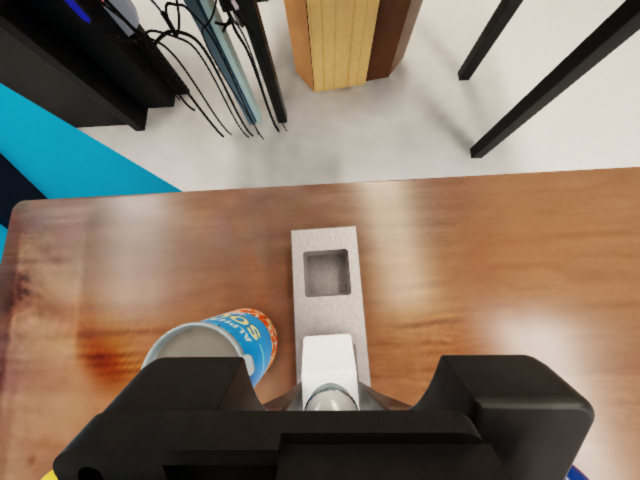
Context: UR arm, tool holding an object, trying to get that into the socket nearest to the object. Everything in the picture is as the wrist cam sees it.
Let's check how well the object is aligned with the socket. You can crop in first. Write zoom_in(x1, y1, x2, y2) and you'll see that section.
zoom_in(260, 280, 400, 420)
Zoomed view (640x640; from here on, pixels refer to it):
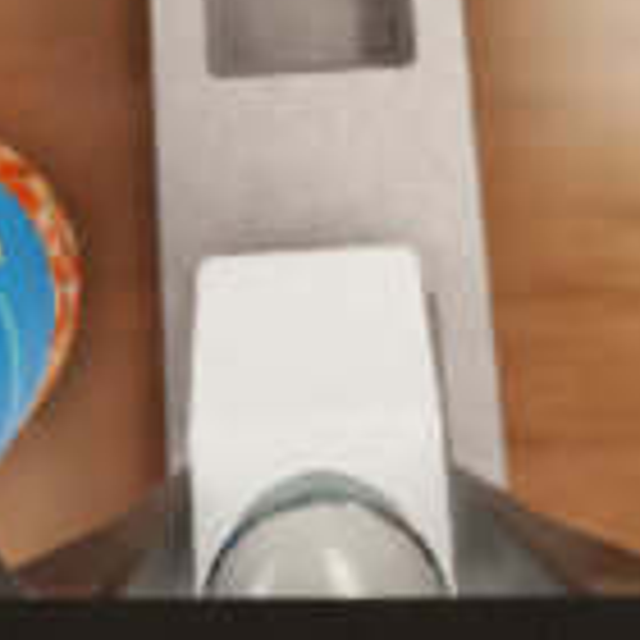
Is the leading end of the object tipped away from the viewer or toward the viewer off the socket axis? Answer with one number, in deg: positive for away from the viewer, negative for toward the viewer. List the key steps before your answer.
If it were straight, the object would be seen about 18° from end-on
It's seen about 22° from end-on
Its rear end leans 22 - 18 = 4° away from the viewer, so its leading end points toward the viewer
Final answer: -4
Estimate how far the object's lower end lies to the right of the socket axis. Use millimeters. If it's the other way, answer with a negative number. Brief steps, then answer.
Leading end at (313,361), socket at (334,412)
Gap along the axis ≈ 3.2 mm
Pushed straight in, it lands at (314,355)
Its miss has a component of 20.9 px to the left
Scale that way ≈ 5.79 px/mm
Offset = 20.9 / 5.79 = 3.6 mm
Final answer: -3.6
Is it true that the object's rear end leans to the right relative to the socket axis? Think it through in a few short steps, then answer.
Leading end at (313,361)
50 mm back along its center line: (322,539)
If it were straight, that would be at (308,505)
The difference has a component of 14.7 px to the right
At about 8.22 px/mm, that's 14.7 / 8.22 = 1.8 mm
Its rear end leans asin(1.8 / 50) = 2° that way, so its leading end points to the left
Final answer: yes
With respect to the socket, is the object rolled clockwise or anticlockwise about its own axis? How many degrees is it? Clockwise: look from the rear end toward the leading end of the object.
0°
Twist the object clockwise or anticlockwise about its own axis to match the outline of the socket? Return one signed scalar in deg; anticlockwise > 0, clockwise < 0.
0
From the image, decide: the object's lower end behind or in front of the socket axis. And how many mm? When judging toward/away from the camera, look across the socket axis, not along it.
in front, 8.9 mm
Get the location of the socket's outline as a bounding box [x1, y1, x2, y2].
[216, 286, 458, 541]
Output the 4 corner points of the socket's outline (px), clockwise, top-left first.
(216,297), (437,286), (458,532), (228,541)
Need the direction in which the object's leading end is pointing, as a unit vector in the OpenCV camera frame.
[0.02, 0.11, 0.99]
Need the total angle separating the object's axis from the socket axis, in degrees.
5°
